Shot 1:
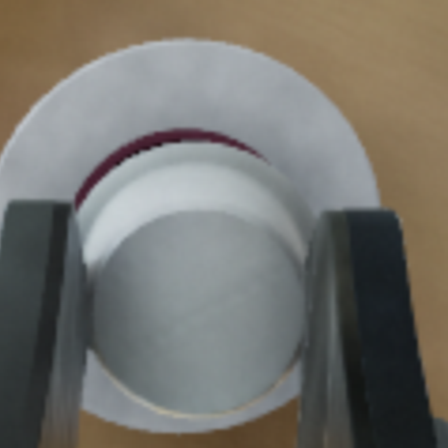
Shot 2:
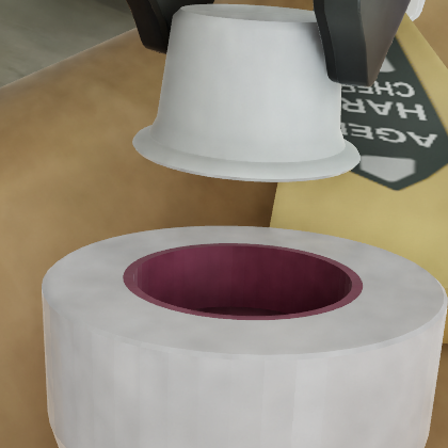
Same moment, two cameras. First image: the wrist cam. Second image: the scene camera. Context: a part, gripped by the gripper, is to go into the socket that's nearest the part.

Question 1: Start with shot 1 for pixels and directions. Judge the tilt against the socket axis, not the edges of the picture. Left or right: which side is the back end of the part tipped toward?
Left
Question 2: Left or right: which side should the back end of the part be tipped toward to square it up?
Right
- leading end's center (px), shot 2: (245, 150)
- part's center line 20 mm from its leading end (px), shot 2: (256, 27)
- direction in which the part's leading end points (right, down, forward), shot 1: [0.03, -0.24, 0.97]
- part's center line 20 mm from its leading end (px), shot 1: (198, 310)
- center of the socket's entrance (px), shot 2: (241, 276)
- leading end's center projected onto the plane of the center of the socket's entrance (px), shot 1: (182, 243)
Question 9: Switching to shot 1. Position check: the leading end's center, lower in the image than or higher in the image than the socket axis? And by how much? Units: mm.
higher, 1.7 mm
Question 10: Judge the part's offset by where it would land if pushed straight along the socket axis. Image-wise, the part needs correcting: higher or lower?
Lower
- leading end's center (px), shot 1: (194, 275)
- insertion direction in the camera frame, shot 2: [-0.01, 0.92, 0.39]
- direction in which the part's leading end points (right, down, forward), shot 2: [-0.05, 0.89, 0.45]
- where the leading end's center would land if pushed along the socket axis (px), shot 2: (239, 279)
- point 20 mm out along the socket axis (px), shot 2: (246, 168)
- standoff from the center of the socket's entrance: 23.4 mm
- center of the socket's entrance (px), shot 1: (184, 252)
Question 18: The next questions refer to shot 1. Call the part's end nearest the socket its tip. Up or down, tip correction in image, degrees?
Up 2°
